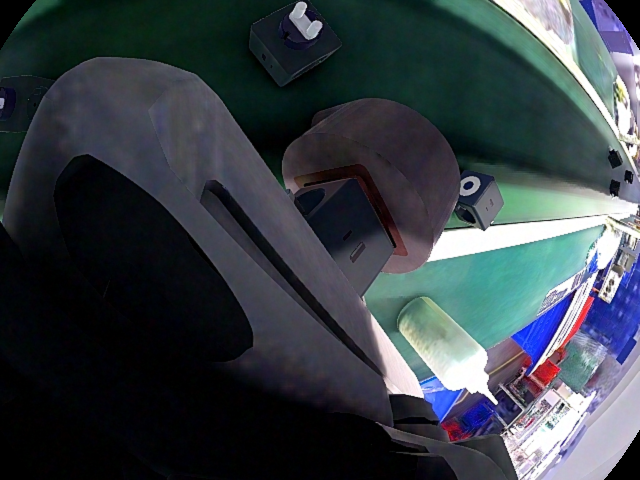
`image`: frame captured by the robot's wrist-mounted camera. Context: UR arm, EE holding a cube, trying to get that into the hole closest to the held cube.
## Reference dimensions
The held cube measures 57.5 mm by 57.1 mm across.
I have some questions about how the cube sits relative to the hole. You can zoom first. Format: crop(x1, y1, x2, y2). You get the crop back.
crop(280, 110, 440, 270)
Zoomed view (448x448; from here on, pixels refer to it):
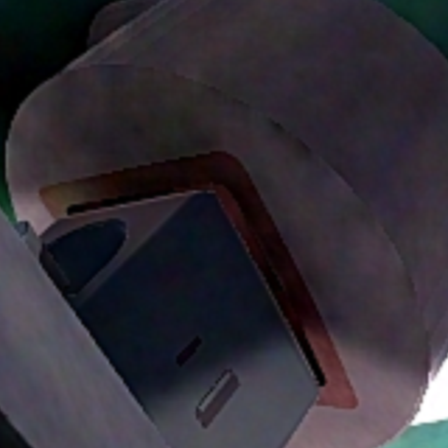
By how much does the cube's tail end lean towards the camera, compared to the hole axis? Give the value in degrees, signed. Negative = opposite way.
1
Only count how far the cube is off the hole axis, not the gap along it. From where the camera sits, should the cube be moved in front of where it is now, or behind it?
behind
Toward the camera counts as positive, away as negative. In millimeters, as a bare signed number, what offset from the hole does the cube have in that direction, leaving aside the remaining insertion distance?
2.3
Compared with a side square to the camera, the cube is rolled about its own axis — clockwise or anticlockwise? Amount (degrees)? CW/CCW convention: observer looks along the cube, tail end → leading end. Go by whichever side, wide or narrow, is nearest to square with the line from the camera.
30 degrees clockwise
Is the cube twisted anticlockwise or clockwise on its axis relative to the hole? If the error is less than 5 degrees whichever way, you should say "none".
none
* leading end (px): (190, 295)
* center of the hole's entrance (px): (191, 292)
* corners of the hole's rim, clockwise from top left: (61, 206), (226, 181), (331, 388), (167, 367)
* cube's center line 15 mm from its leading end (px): (153, 336)
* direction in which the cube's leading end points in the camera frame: [0.61, -0.67, 0.41]
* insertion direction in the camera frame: [0.61, -0.69, 0.40]
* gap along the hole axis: 2.4 mm
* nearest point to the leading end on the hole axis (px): (186, 298)
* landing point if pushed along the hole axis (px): (195, 289)
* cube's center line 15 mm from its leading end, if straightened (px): (153, 337)
